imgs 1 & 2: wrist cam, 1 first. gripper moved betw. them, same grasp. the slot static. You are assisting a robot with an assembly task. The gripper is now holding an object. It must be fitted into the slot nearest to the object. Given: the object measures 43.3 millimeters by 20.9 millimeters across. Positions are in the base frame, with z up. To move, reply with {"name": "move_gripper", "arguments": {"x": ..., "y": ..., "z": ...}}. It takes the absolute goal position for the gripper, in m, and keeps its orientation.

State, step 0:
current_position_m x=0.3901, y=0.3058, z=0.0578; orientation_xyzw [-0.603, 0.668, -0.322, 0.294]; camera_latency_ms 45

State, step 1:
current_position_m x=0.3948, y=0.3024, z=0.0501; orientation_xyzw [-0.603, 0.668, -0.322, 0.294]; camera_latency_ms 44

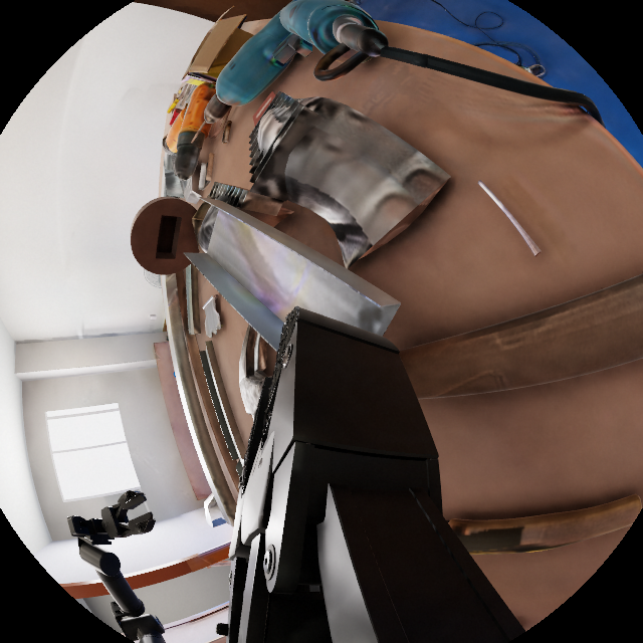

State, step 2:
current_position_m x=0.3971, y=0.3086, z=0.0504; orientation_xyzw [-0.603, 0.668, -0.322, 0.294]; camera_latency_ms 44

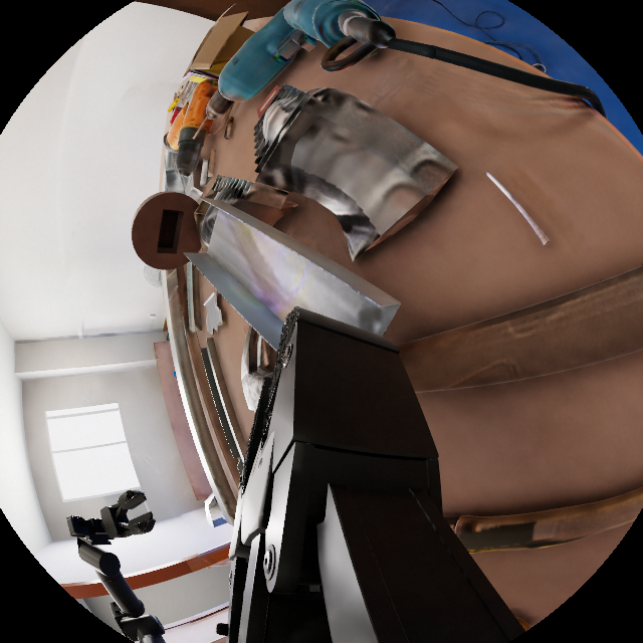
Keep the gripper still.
{"name": "move_gripper", "arguments": {"x": 0.3971, "y": 0.3086, "z": 0.0504}}
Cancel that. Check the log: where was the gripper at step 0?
x=0.3901, y=0.3058, z=0.0578
